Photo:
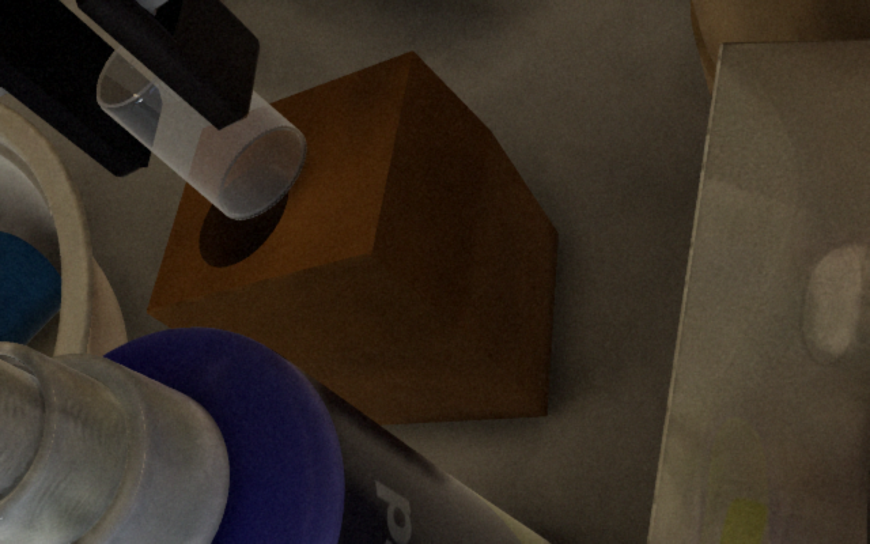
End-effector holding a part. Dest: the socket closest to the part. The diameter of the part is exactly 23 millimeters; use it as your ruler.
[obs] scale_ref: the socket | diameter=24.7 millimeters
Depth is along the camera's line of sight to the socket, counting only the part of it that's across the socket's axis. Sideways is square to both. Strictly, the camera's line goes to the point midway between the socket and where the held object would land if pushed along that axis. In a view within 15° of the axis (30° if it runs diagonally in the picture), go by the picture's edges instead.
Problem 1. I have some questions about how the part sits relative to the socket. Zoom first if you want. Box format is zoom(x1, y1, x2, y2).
zoom(30, 0, 420, 390)
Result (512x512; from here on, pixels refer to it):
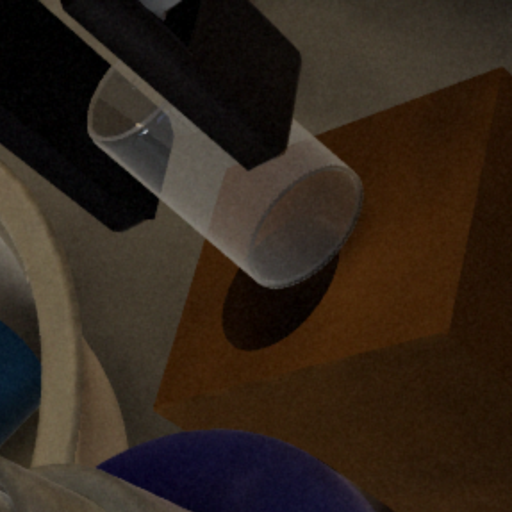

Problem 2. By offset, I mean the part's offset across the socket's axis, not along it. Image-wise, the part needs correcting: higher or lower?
Lower

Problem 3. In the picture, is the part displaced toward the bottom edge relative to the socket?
No

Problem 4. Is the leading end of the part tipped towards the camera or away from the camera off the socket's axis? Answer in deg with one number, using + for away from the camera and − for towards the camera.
1

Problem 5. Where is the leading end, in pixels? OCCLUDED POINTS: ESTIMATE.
x=305, y=226

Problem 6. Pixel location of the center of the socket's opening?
x=279, y=282

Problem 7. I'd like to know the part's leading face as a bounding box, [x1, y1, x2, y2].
[248, 166, 363, 288]

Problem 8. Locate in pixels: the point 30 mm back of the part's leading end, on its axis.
x=171, y=110

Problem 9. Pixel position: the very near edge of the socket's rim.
x=314, y=310

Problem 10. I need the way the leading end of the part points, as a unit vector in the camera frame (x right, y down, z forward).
[0.55, 0.50, 0.67]

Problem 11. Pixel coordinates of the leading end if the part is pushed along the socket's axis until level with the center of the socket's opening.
x=314, y=233

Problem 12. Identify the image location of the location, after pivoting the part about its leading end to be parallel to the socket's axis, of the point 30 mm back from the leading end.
x=166, y=114
